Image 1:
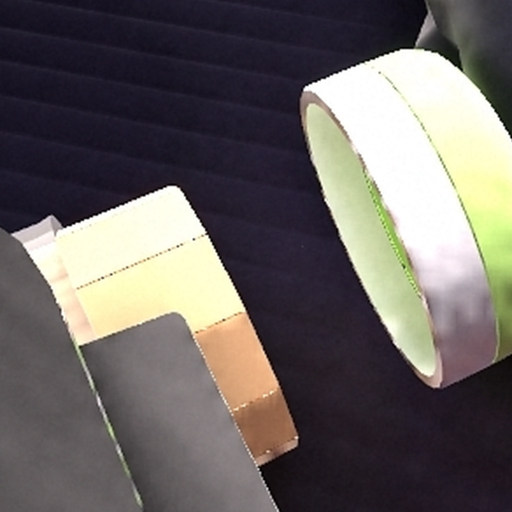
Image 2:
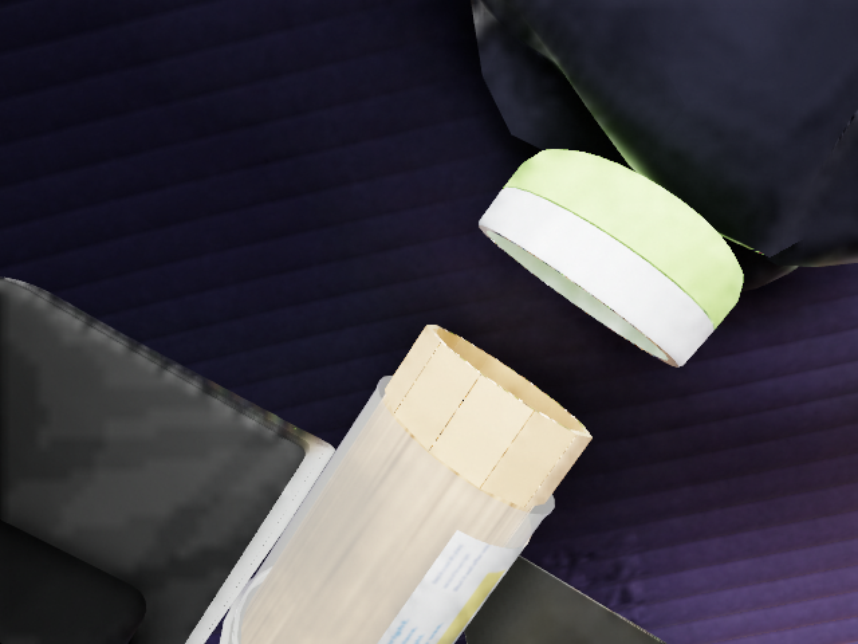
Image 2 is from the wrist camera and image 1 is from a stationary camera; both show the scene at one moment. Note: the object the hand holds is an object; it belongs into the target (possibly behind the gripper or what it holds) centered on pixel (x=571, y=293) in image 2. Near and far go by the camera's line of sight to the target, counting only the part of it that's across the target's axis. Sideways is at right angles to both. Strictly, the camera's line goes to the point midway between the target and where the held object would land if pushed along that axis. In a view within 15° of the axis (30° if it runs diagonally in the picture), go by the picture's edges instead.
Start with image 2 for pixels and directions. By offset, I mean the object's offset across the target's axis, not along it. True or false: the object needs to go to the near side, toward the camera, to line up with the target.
True

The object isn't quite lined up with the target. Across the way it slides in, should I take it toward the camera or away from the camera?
toward

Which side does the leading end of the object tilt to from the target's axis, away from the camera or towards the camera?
away

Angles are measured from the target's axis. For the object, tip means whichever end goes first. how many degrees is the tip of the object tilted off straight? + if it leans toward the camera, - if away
-3°

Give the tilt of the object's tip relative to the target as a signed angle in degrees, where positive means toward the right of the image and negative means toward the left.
-4°

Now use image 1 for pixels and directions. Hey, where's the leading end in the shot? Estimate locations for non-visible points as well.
(235, 318)

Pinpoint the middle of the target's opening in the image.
(368, 244)

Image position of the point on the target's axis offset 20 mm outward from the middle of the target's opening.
(235, 303)

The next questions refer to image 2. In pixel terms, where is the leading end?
(506, 376)

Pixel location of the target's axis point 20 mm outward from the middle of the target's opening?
(507, 373)

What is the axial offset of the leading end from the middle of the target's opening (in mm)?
20.9

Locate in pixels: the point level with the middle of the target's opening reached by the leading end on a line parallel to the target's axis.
(571, 294)

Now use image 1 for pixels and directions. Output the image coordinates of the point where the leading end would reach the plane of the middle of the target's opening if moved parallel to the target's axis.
(372, 256)
